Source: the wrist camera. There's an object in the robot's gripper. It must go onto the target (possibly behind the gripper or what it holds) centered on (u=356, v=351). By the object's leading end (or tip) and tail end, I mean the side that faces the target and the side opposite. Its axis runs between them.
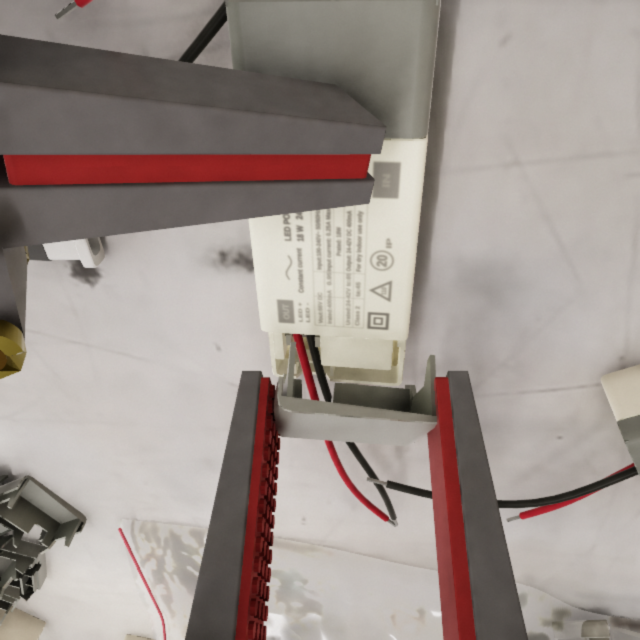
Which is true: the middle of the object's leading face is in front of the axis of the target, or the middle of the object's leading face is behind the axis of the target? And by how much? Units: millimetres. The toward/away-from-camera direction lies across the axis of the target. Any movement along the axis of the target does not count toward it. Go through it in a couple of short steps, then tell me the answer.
Leading end at (355, 364), target at (356, 351)
Gap along the axis ≈ 8.8 mm
Pushed straight on, it lands at (357, 342)
Its miss has a component of 9.4 px toward the viewer
Scale that way ≈ 2.78 px/mm
Offset = 9.4 / 2.78 = 3.4 mm
Answer: in front, 3.4 mm

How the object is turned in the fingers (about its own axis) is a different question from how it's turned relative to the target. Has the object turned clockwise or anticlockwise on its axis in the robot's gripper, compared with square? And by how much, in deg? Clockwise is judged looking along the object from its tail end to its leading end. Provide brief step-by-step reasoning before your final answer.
Across its leading end, its midline runs from (286, 357) to (421, 370)
Square in the fingers, that would run from (286, 362) to (424, 365)
So it's rolled about 12° clockwise
Answer: clockwise, 12°

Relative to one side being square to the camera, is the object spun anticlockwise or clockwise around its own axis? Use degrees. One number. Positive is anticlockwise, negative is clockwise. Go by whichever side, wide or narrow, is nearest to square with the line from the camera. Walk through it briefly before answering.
Across its leading end, its midline runs from (286, 357) to (421, 370)
Square to the camera, that would run from (286, 362) to (424, 365)
So it's rolled about 11° clockwise
Answer: -11

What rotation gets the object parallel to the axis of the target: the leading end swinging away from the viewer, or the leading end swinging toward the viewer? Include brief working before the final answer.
If it were straight, the object would be seen about 42° from end-on
It's seen about 69° from end-on
Its tail end leans 69 - 42 = 27° away from the viewer, so its leading end points toward the viewer
Answer: away

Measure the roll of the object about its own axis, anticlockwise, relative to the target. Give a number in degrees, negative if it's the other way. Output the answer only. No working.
-12

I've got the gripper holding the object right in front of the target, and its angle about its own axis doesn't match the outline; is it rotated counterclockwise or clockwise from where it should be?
It's rotated 12° clockwise from where it should be.

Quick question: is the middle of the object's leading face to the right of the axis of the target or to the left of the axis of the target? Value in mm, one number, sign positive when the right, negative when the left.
0.1

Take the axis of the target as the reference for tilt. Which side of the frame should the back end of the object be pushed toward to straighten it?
Left

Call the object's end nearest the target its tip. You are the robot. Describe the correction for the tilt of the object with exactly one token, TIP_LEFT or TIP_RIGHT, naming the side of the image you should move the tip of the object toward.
TIP_RIGHT

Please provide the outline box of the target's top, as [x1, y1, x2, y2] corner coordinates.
[319, 331, 394, 371]

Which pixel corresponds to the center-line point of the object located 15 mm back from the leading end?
(354, 420)

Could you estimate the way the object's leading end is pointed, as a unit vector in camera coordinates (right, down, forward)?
[0.04, -0.90, 0.43]

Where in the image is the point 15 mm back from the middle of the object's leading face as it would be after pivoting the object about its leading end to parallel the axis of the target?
(349, 406)

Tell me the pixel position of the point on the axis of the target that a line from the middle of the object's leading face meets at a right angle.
(353, 373)
